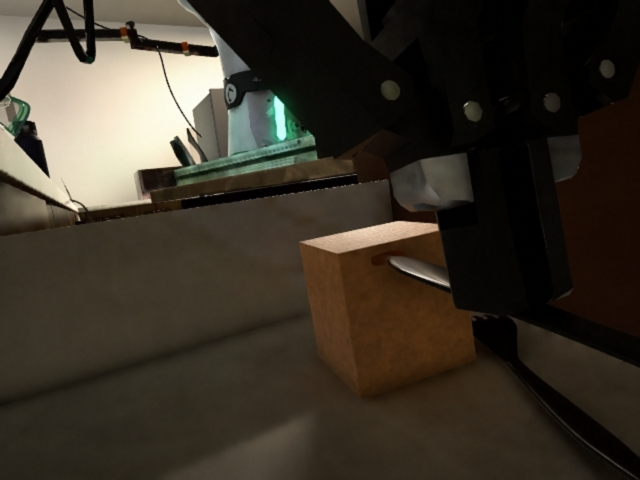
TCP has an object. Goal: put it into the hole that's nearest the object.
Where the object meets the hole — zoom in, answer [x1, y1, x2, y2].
[330, 190, 460, 320]
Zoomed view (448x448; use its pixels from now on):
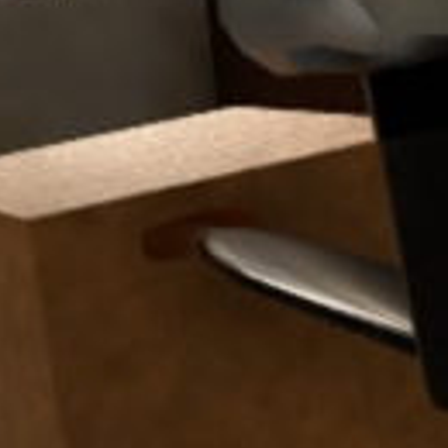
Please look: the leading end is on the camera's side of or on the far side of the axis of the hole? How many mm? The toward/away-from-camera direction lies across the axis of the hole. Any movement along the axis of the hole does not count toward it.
0.4 mm to the camera's side
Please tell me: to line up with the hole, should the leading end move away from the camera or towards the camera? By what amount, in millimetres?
0.4 mm away
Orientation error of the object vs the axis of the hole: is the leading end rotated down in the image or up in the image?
Up
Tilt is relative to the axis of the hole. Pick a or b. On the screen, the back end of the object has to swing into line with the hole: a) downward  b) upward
b
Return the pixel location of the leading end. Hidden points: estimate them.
(217,239)
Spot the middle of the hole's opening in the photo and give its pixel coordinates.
(199,234)
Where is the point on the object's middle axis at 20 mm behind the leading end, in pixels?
(307,272)
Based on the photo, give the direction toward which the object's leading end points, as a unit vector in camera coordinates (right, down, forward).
[-0.29, -0.12, 0.95]
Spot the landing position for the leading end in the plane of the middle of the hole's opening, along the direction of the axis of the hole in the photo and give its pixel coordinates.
(196,234)
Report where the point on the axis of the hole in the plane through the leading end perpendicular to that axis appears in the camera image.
(220,239)
